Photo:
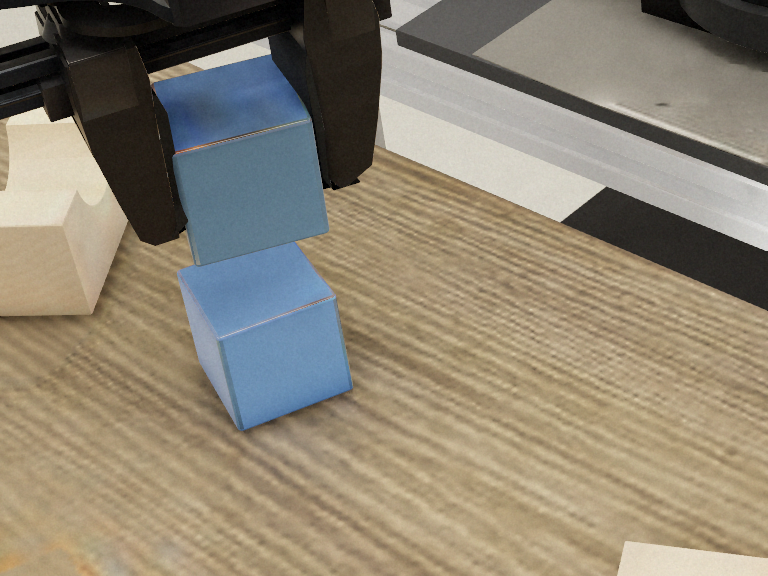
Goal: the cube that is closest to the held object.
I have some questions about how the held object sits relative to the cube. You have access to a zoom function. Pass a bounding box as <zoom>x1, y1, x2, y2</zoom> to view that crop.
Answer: <zoom>80, 50, 510, 480</zoom>
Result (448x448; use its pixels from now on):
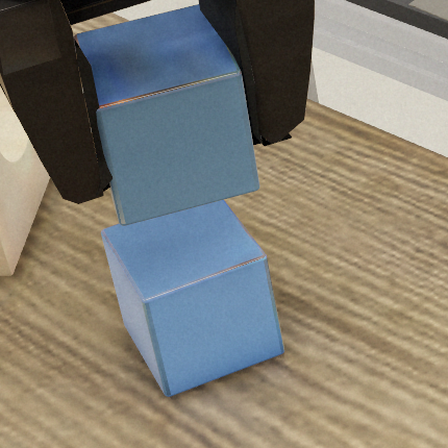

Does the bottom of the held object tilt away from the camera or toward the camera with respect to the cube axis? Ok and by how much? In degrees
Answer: 1° away

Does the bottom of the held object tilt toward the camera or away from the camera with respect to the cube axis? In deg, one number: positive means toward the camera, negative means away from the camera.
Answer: -1

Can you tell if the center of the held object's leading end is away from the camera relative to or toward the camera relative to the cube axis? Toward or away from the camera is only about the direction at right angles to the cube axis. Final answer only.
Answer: Toward

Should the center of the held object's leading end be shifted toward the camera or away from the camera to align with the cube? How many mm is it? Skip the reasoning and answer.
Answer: 11.1 mm away

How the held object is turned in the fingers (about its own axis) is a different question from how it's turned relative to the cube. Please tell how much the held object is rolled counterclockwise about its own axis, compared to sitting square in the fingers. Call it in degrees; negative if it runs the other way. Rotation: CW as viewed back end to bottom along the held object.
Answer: -7

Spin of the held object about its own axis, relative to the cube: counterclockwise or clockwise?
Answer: Clockwise

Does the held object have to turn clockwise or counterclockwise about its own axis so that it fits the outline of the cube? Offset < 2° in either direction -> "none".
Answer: Counterclockwise

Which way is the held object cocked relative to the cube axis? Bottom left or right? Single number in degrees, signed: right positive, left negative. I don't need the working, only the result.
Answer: -1

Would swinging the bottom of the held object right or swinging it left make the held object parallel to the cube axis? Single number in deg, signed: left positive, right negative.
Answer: -1

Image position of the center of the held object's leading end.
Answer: (176, 170)

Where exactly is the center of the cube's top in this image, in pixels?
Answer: (181, 242)

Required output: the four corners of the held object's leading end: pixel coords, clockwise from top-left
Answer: (95, 150), (229, 116), (262, 191), (120, 228)

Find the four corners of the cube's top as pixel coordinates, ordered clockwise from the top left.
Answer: (98, 229), (218, 185), (268, 255), (142, 302)

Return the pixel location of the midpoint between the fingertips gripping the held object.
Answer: (168, 146)

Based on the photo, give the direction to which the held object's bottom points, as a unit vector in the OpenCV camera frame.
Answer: [0.11, 0.77, 0.62]

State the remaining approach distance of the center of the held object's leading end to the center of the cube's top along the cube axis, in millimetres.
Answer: 26.8 mm

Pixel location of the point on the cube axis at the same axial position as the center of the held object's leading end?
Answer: (159, 144)

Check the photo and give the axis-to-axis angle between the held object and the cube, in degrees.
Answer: 1
